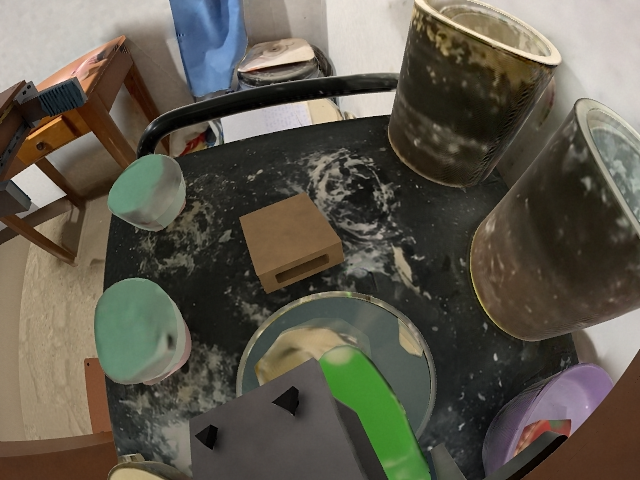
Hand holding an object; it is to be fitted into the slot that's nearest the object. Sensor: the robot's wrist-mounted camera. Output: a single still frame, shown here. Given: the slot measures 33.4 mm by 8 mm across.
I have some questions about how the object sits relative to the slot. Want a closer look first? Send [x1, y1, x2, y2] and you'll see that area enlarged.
[150, 90, 540, 480]
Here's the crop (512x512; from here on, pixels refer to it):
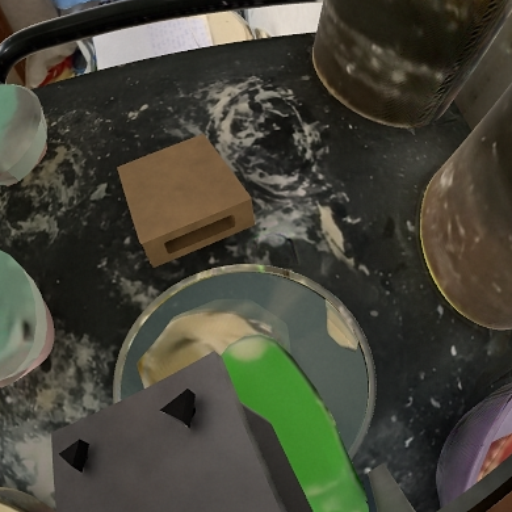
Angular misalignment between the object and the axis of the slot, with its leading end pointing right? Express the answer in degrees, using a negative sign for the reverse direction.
-1
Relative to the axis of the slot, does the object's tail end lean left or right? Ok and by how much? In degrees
1° right
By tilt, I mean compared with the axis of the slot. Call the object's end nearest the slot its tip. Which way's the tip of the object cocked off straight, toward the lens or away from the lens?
Toward
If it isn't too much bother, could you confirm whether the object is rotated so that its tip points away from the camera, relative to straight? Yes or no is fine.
No
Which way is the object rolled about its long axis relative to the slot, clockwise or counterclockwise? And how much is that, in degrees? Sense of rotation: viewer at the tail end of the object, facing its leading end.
3° clockwise
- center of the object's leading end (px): (240, 338)
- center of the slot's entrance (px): (200, 234)
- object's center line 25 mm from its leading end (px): (273, 399)
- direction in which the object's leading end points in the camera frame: [-0.42, -0.67, 0.61]
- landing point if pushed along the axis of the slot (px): (190, 239)
